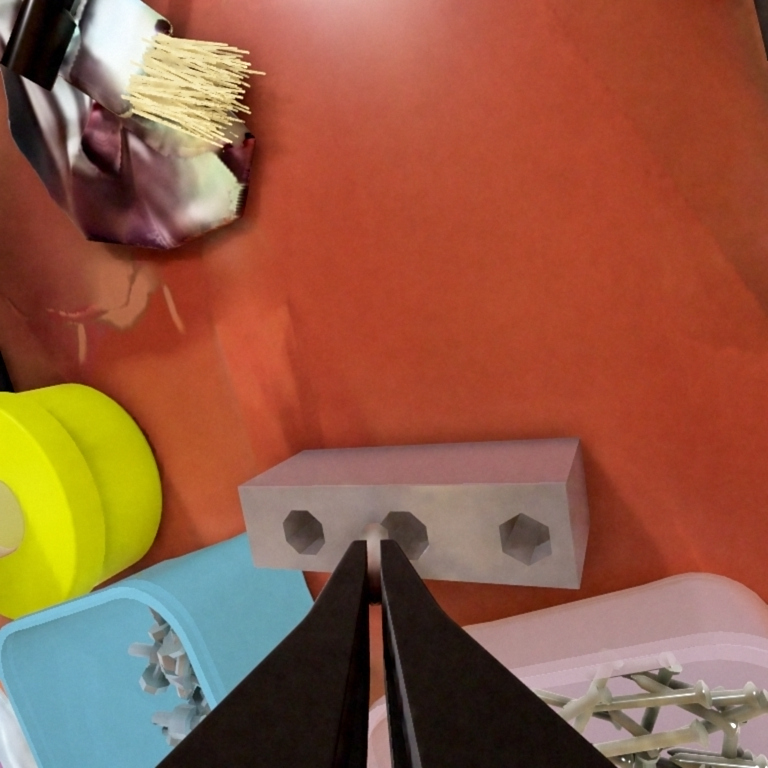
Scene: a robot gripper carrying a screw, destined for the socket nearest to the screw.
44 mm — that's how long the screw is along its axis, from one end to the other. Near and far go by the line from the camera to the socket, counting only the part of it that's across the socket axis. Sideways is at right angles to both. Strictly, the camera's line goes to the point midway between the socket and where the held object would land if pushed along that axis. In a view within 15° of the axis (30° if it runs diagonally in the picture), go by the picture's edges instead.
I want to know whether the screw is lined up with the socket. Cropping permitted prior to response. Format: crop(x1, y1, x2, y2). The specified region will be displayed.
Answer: crop(240, 430, 480, 670)
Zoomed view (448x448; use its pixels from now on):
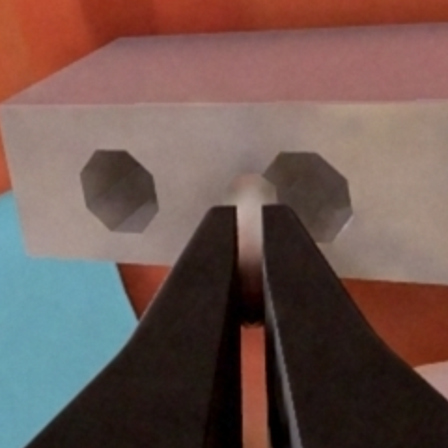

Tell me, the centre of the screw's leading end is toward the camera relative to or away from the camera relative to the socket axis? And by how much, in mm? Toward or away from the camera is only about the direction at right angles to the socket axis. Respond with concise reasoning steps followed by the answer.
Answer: Leading end at (250, 199), socket at (305, 197)
Gap along the axis ≈ 2.7 mm
Pushed straight in, it lands at (258, 191)
Its miss has a component of 28.6 px away from the camera
Scale that way ≈ 5.94 px/mm
Offset = 28.6 / 5.94 = 4.8 mm
Final answer: away, 4.8 mm

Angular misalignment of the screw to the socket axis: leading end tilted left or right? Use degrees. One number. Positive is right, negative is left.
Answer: -11

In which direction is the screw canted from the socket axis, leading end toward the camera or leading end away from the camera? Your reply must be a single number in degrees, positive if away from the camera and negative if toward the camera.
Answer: 26

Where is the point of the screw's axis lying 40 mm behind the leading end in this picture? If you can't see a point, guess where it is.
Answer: (251, 305)

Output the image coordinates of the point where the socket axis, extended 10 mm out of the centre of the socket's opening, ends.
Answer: (276, 231)

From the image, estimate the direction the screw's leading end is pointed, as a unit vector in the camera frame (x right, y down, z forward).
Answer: [-0.02, 0.02, 1.00]

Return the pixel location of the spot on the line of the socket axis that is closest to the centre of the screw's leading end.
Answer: (298, 206)
